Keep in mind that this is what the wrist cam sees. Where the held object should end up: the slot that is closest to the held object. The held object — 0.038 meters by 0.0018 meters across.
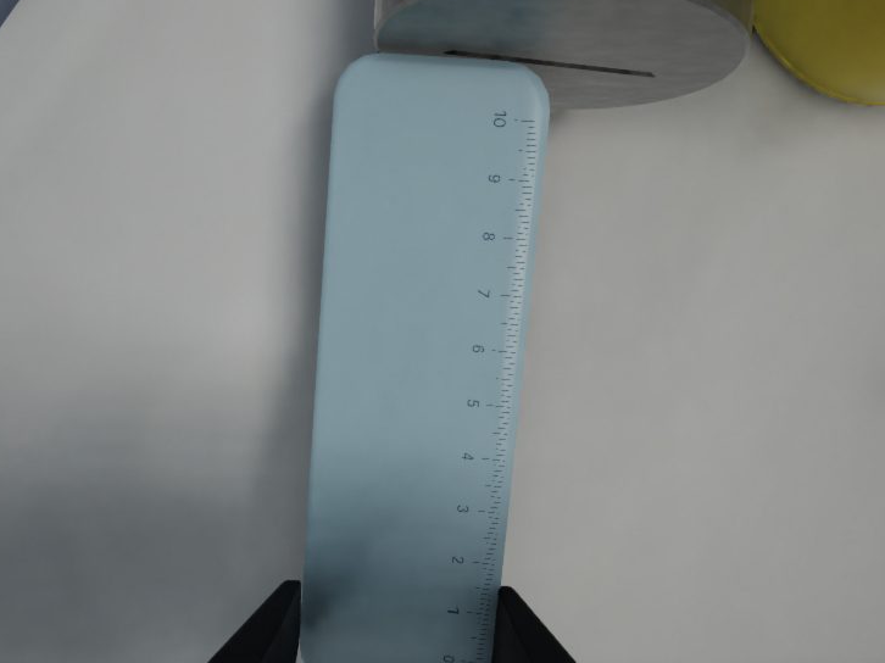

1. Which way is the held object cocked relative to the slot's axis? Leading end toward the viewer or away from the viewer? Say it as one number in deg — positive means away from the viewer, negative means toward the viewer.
-1
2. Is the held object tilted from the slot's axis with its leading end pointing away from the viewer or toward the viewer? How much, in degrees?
1° toward
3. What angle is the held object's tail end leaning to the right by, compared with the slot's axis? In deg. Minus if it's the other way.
-1
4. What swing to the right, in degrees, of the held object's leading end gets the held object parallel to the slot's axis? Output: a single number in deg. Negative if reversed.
-1
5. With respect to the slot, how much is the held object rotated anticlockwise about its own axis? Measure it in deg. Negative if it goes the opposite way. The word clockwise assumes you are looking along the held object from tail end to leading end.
10
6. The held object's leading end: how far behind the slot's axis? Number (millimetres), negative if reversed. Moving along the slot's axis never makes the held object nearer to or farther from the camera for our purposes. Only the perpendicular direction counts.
-4
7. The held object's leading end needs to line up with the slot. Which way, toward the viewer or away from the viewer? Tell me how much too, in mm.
4 mm away
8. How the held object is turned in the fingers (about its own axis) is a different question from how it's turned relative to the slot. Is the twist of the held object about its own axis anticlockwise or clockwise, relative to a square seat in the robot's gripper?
Anticlockwise
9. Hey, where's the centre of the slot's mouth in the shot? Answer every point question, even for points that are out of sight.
(552, 63)
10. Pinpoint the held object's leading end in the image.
(444, 56)
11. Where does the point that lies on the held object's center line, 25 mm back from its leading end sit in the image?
(431, 203)
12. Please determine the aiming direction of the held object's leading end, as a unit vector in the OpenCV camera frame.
[0.09, -0.99, -0.11]
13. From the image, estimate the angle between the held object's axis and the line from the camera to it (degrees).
73
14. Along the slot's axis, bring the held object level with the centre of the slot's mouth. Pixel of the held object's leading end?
(444, 49)
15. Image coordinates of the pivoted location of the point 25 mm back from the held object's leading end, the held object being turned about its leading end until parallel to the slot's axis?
(433, 203)
